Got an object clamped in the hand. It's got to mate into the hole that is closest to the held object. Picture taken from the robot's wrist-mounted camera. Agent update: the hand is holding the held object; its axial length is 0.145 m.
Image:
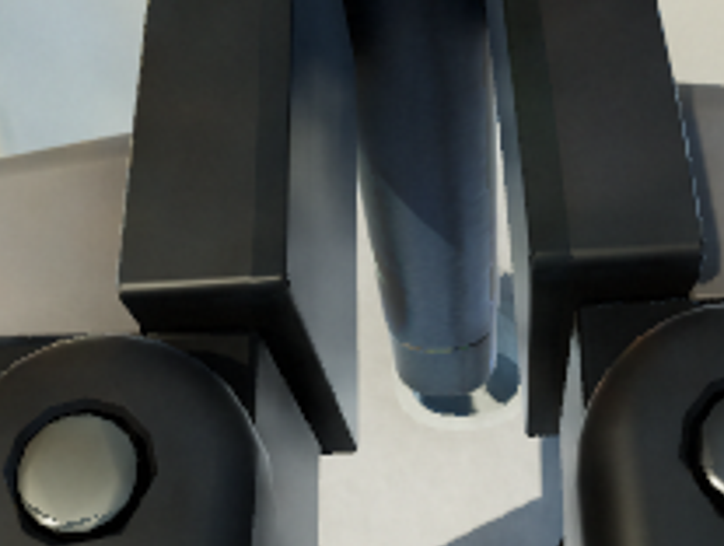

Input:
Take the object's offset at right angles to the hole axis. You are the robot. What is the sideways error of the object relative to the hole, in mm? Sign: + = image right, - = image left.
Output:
-1.8 mm
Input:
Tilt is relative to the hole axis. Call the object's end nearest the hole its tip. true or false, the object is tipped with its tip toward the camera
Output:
true
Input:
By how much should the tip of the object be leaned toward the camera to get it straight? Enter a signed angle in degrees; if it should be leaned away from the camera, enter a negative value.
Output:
-4°
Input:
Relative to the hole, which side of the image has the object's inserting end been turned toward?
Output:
Left
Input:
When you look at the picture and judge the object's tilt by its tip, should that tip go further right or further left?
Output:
The tip should go further right.
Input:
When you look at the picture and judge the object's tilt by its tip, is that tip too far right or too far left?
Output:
The tip is too far left.
